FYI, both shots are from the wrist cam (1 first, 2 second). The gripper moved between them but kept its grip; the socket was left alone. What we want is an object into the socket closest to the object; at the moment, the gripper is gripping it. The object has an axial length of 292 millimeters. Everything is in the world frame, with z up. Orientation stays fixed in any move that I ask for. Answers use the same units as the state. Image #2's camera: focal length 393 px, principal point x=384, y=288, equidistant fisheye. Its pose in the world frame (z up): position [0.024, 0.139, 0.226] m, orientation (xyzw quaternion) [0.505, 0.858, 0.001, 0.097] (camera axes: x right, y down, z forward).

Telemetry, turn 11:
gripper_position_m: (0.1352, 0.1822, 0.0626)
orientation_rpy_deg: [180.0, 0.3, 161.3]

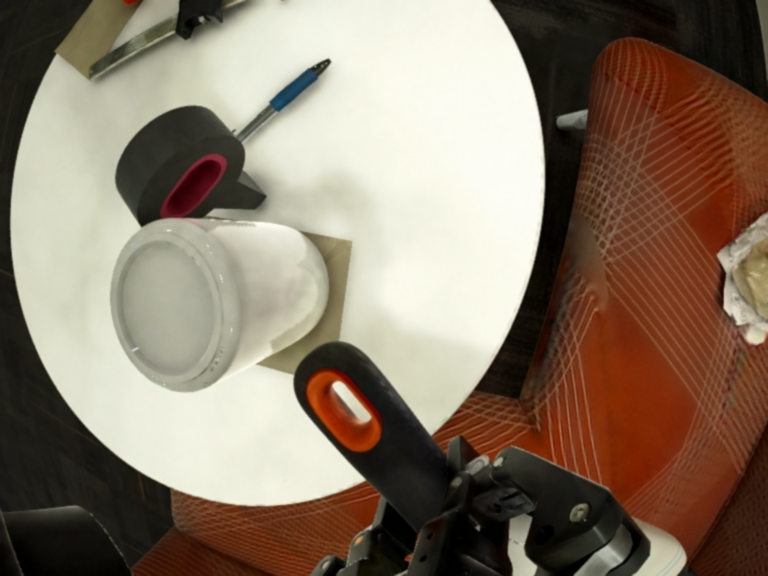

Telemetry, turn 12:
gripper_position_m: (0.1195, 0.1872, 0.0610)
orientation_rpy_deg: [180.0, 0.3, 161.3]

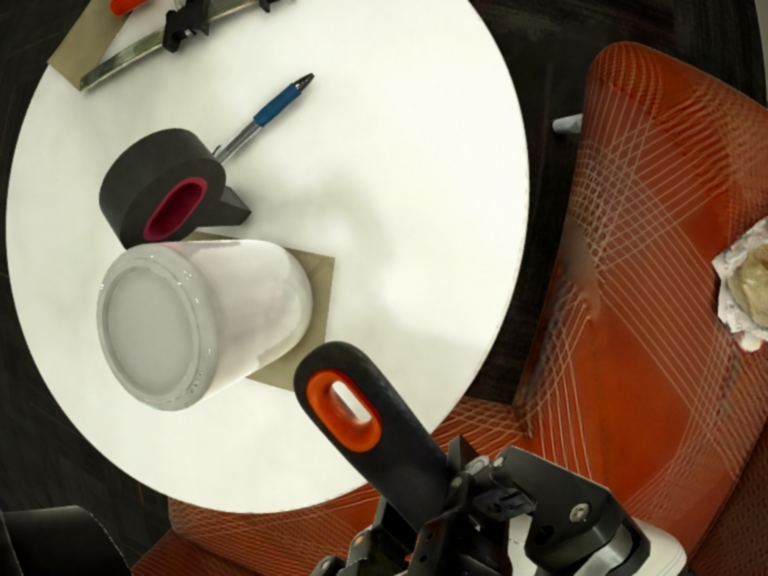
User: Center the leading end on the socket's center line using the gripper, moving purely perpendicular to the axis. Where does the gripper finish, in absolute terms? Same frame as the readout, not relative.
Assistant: (0.1351, 0.1822, 0.0404)

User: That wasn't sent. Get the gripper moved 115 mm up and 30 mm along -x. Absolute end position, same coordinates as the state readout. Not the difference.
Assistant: (0.0895, 0.1872, 0.1760)

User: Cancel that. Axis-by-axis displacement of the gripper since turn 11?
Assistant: (-0.0157, 0.0050, -0.0016)

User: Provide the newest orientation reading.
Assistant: [180.0, 0.3, 161.3]
